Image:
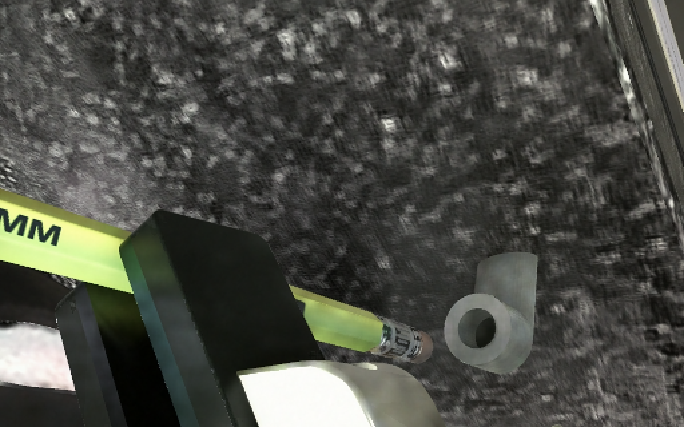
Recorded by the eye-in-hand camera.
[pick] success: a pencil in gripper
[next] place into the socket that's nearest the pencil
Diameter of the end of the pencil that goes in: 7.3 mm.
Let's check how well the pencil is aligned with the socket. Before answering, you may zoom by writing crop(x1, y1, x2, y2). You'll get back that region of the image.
crop(280, 187, 520, 427)
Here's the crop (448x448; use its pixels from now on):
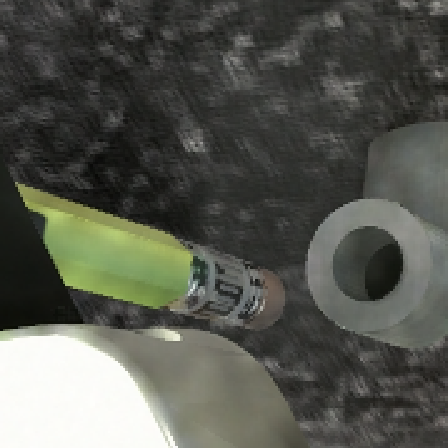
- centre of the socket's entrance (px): (367, 263)
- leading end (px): (261, 299)
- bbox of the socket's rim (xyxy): [332, 226, 403, 301]
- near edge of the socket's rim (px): (401, 276)
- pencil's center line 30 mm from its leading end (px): (98, 251)
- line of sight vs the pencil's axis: 32°
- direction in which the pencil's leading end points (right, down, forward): [0.60, 0.30, 0.74]
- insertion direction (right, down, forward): [0.55, 0.31, 0.77]
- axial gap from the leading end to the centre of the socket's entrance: 23.9 mm
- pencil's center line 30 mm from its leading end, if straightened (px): (112, 248)
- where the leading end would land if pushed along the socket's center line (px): (349, 329)
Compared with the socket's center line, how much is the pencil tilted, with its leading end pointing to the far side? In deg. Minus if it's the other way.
-3
